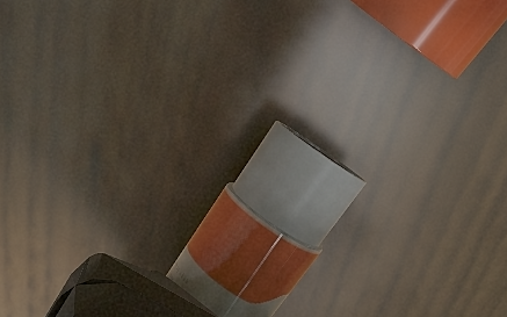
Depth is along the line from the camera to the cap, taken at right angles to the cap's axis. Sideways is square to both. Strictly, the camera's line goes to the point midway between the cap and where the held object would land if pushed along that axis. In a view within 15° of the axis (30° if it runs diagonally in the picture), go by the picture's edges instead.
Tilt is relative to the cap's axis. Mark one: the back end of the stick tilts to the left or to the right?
right
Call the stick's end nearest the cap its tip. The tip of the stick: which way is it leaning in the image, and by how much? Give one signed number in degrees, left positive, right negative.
3°
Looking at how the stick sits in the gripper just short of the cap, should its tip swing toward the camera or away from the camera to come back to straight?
Its tip should swing 10° toward the camera.
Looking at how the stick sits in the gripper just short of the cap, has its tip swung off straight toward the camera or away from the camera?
Its tip has swung 10° away from the camera.
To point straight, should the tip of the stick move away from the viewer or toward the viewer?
toward
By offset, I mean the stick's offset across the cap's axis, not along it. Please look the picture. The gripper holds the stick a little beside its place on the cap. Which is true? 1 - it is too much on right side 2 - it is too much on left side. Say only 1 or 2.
1
